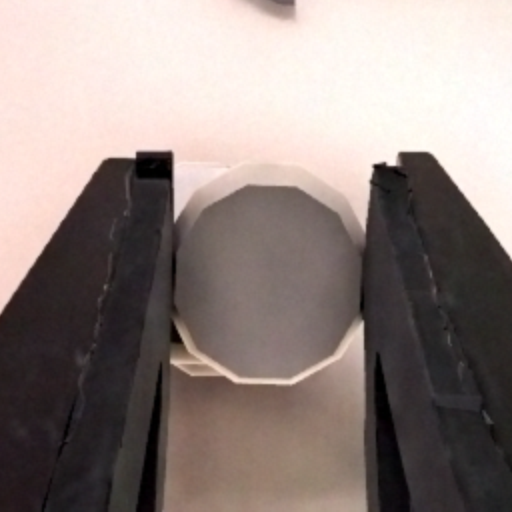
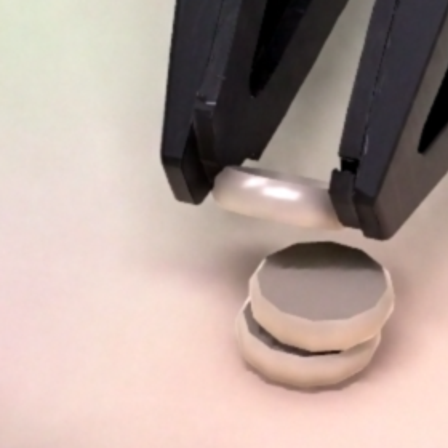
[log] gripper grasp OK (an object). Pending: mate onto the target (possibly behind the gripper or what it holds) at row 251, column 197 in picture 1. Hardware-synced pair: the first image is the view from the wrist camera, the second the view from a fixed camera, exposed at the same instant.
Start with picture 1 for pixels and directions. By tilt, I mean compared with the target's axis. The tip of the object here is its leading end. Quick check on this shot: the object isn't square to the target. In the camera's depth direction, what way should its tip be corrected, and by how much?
Toward the camera, 33°
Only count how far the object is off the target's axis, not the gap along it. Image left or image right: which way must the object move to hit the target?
Image left
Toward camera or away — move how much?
3.3 mm away from the camera.
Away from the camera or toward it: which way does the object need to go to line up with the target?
away
